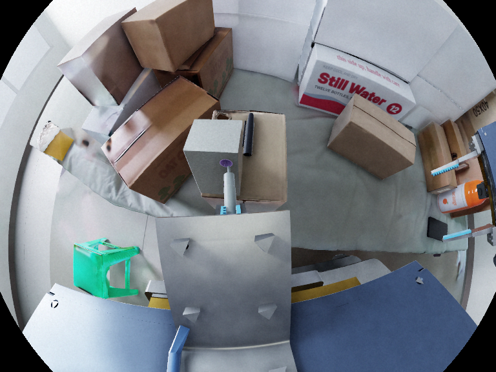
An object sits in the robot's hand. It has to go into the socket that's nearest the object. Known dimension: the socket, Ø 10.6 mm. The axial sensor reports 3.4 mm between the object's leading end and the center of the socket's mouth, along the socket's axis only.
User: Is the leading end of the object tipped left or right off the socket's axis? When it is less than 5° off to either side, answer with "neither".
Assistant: left
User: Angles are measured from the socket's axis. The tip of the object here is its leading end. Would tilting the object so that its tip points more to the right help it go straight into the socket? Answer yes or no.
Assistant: yes
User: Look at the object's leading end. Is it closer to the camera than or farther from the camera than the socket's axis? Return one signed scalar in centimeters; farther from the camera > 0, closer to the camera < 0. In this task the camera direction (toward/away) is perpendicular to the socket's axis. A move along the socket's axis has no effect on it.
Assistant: -0.1
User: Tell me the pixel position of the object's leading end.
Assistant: (228, 166)
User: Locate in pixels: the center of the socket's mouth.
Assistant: (226, 163)
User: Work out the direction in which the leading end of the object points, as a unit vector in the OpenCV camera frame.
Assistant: [-0.09, -0.88, 0.47]
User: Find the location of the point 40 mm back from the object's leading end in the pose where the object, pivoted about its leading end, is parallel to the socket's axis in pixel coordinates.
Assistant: (222, 207)
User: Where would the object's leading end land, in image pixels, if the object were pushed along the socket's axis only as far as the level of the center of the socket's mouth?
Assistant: (229, 162)
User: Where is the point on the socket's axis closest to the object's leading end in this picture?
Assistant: (225, 166)
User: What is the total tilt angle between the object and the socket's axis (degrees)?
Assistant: 9°
